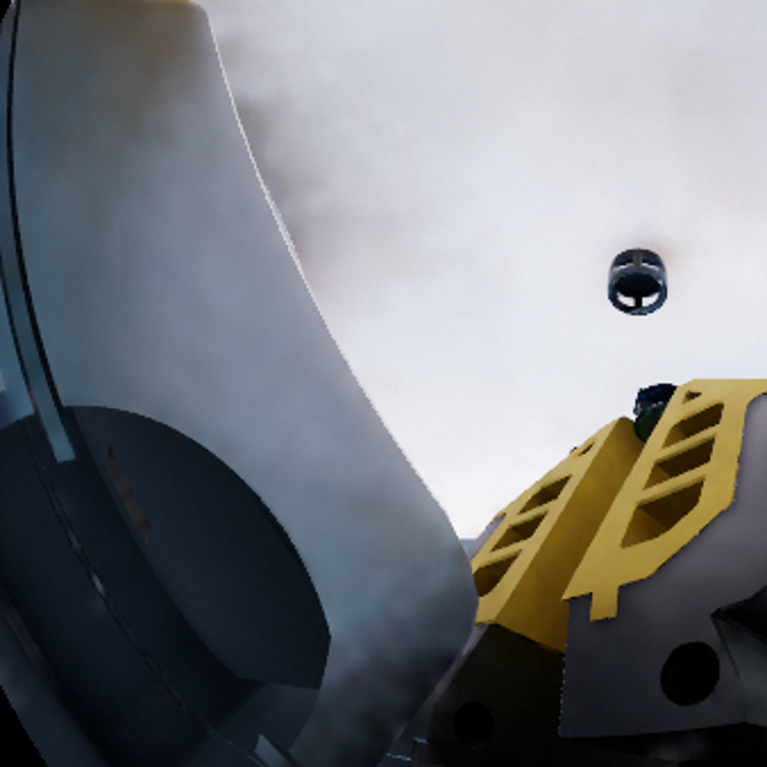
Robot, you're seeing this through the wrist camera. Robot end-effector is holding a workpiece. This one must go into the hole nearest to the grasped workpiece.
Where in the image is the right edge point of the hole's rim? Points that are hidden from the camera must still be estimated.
[663, 294]

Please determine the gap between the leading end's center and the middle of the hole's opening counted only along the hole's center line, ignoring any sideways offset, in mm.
34.0 mm

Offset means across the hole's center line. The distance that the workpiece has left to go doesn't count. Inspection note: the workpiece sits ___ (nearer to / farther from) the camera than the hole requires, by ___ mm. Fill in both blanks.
Farther from, 3.5 mm

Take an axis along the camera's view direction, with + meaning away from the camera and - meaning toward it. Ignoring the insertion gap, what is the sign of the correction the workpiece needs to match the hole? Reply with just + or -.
-

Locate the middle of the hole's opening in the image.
[637, 294]

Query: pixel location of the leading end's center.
[664, 404]

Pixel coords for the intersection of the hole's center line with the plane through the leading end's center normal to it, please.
[635, 394]

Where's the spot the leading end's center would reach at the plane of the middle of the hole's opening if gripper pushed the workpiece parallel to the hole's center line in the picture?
[661, 304]

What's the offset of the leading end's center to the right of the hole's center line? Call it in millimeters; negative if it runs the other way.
+6.5
